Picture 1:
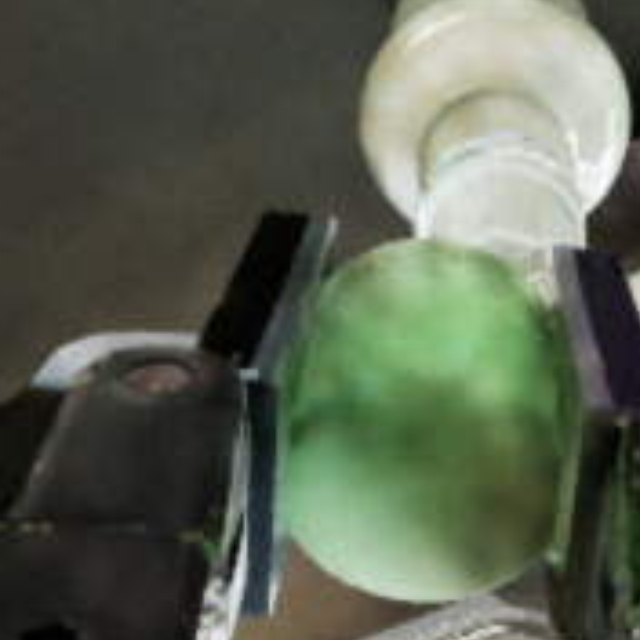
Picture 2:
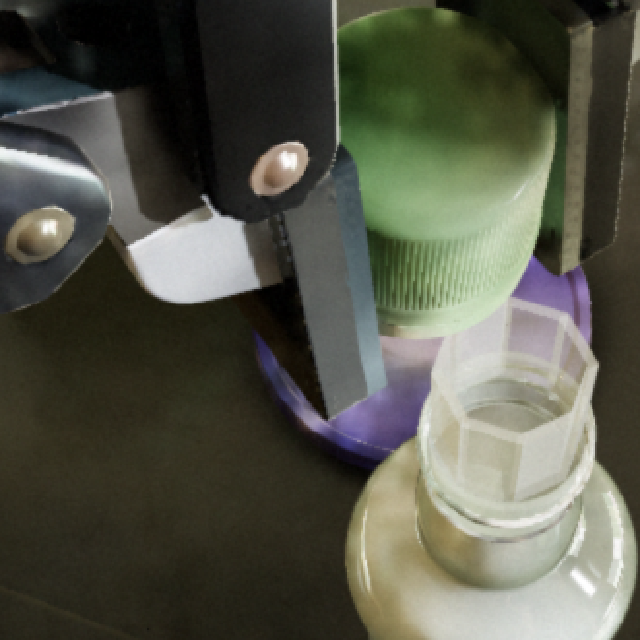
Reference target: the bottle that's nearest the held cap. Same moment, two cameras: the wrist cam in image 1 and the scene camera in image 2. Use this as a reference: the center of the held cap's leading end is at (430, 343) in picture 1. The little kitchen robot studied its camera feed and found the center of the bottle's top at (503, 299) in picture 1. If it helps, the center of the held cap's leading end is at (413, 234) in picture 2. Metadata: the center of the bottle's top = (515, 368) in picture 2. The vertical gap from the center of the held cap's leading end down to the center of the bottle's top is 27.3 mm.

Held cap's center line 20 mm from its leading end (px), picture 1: (419, 477)
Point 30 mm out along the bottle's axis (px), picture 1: (510, 440)
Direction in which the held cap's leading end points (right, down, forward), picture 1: [0.09, -0.44, 0.89]
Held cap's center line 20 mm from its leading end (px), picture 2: (419, 129)
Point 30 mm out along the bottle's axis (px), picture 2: (532, 236)
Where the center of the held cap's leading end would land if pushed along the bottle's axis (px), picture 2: (414, 353)
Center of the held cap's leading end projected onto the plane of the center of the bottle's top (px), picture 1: (438, 230)
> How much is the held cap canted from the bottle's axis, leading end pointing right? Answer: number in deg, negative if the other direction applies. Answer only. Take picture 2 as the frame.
-2.3
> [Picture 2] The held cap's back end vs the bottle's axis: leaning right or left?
Right
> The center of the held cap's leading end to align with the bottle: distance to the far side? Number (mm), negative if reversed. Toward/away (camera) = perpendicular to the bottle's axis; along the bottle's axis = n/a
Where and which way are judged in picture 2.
-1.3
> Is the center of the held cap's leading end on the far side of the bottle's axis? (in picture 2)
Yes
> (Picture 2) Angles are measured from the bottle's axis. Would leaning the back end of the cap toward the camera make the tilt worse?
Yes
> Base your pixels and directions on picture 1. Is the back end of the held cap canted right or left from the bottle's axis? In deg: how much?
Left, 0.9 deg
